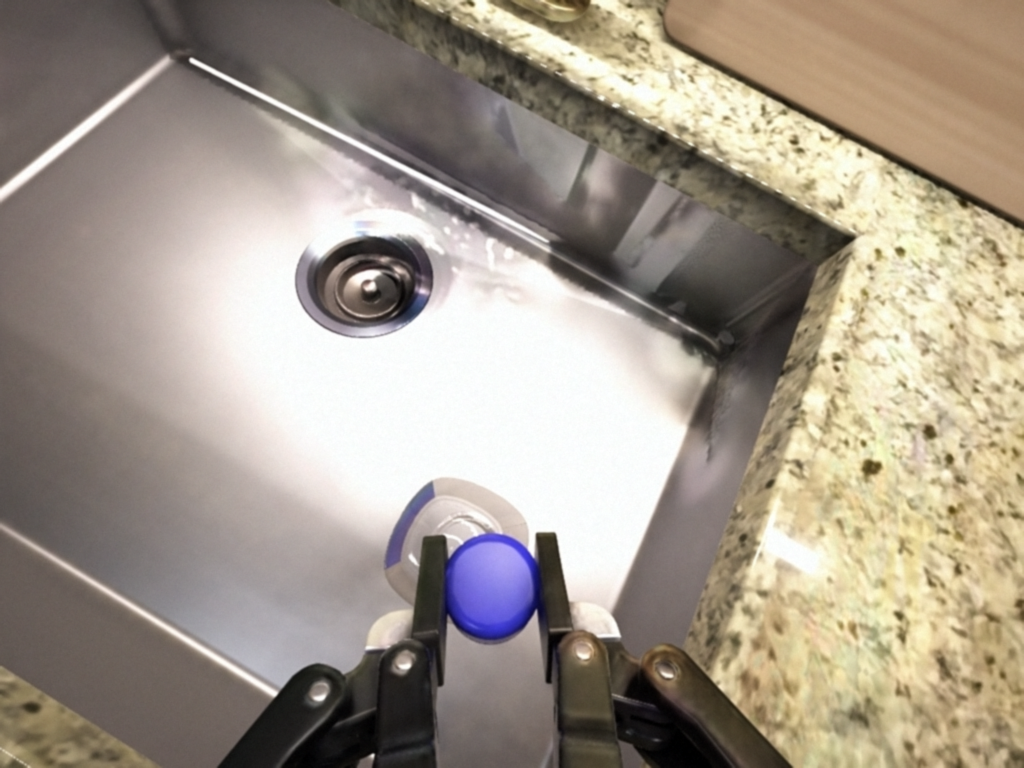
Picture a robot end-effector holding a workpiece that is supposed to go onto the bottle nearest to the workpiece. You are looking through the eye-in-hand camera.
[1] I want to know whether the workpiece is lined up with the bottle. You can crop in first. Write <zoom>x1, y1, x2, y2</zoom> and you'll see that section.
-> <zoom>340, 490, 610, 760</zoom>
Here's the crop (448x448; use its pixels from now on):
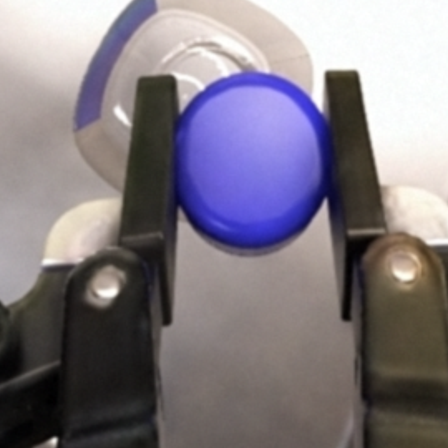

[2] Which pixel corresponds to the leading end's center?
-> (250, 173)

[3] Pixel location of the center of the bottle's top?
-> (209, 98)

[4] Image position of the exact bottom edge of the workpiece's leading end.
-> (249, 257)

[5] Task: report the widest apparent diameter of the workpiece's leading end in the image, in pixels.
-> 160 px

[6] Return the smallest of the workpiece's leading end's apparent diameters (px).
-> 147 px

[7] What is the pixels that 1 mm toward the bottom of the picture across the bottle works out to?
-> 4.6

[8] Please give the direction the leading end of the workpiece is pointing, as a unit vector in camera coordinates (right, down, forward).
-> [-0.04, 0.55, 0.84]

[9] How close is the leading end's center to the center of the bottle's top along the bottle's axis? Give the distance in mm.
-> Can't tell exactly when looking along the axis: about 17 to 38 mm. A look from the side would help.

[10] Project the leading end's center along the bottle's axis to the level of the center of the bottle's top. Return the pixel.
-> (242, 163)

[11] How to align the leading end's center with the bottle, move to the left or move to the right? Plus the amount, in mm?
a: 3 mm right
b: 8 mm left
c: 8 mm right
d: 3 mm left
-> b

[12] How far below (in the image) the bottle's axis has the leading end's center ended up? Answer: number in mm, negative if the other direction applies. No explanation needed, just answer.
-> 14

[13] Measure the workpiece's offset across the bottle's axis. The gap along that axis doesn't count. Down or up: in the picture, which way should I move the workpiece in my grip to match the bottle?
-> up

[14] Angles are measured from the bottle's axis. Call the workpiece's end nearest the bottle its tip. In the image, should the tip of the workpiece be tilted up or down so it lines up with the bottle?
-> up

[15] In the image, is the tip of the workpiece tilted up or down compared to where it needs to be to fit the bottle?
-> down

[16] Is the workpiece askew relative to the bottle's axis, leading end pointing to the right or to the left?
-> Right

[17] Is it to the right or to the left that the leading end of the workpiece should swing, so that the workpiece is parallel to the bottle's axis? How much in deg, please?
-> Left, 5 degrees

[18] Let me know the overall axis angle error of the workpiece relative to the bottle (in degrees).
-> 15 degrees
